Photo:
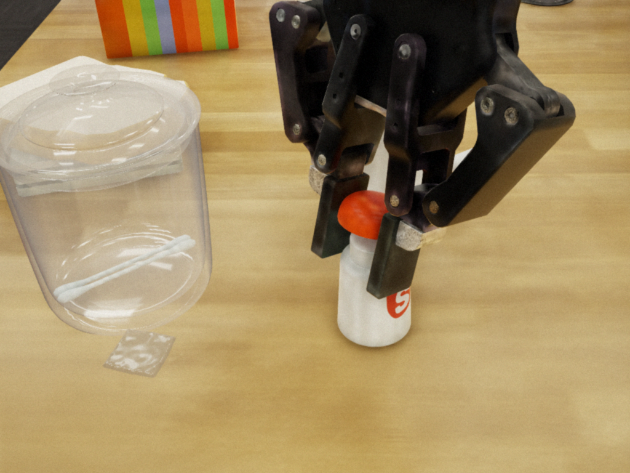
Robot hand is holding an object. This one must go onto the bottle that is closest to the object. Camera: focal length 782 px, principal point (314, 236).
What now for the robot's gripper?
Tilt the object's top 10.1 degrees left and 9.3 degrees closer to the camera, pivoting on its bottom. Shift the object 2 mm right and 2 mm farther from the camera. Then guide it straight on.
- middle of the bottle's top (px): (375, 236)
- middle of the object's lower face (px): (371, 223)
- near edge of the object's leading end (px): (372, 240)
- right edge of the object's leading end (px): (406, 229)
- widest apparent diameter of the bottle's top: 51 px
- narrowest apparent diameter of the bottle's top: 31 px
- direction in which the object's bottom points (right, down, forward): [-0.15, 0.87, 0.47]
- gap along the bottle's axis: 8 mm
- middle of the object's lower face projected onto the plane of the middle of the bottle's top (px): (371, 239)
